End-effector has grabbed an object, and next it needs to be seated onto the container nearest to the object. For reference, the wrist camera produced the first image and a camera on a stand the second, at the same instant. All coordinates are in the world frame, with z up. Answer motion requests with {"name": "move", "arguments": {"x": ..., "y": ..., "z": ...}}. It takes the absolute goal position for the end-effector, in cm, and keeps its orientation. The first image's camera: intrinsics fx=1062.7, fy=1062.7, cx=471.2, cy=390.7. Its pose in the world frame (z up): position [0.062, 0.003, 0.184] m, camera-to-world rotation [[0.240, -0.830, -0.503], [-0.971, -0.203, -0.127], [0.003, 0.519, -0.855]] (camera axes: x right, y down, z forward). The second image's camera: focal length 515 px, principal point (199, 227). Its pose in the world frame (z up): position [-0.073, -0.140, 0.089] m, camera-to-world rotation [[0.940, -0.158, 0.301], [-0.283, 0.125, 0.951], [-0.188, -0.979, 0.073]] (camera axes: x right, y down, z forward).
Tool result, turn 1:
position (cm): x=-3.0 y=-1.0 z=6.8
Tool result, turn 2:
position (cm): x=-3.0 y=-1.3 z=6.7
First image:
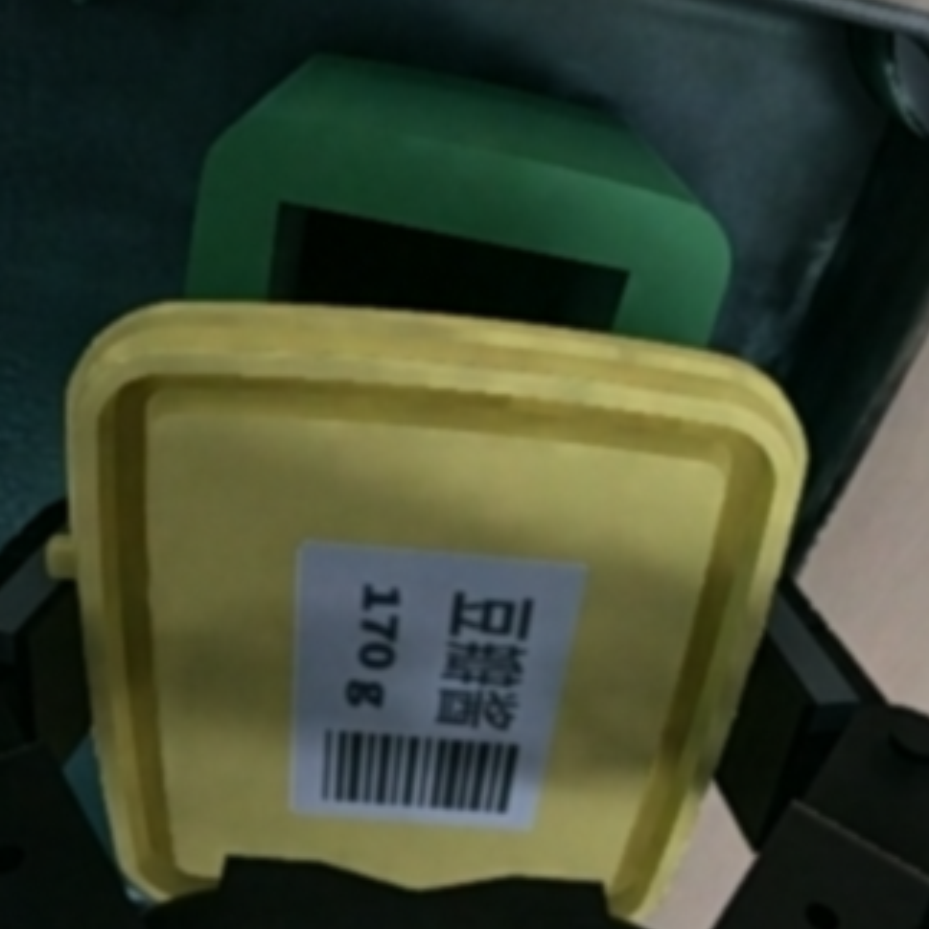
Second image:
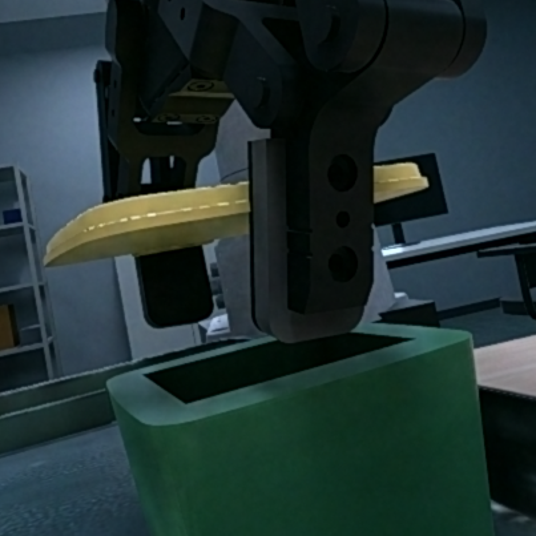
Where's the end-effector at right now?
x=-3.0 y=-1.3 z=6.7
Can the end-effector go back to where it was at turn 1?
{"name": "move", "arguments": {"x": -3.0, "y": -1.0, "z": 6.8}}
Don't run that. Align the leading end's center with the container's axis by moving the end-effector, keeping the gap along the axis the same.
{"name": "move", "arguments": {"x": -2.3, "y": -1.3, "z": 6.7}}
